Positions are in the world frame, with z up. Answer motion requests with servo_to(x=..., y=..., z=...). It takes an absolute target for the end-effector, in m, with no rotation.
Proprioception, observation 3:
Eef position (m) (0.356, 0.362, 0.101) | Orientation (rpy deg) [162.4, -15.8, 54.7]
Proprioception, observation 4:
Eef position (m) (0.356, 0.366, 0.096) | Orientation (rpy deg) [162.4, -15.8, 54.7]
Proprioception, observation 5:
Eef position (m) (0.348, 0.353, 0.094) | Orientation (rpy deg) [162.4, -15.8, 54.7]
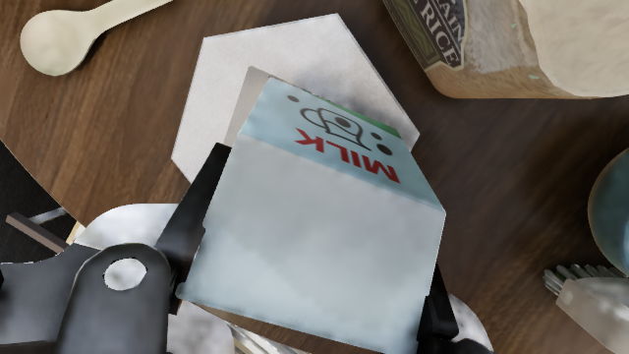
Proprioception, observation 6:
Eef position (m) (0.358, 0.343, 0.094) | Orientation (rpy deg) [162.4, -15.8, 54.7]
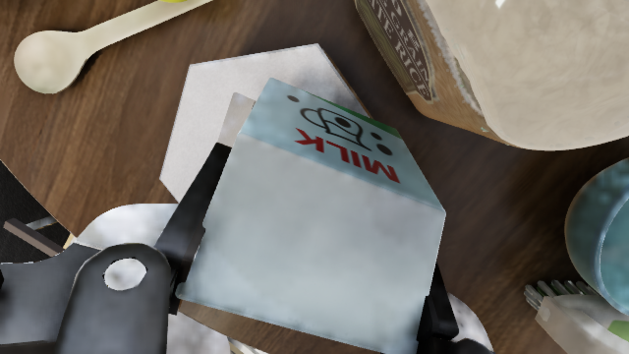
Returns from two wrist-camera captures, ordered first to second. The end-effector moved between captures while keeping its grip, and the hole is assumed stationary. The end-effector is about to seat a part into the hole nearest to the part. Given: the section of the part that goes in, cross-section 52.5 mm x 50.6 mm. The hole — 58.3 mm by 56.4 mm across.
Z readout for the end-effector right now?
0.094 m
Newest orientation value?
[162.4, -15.8, 54.7]
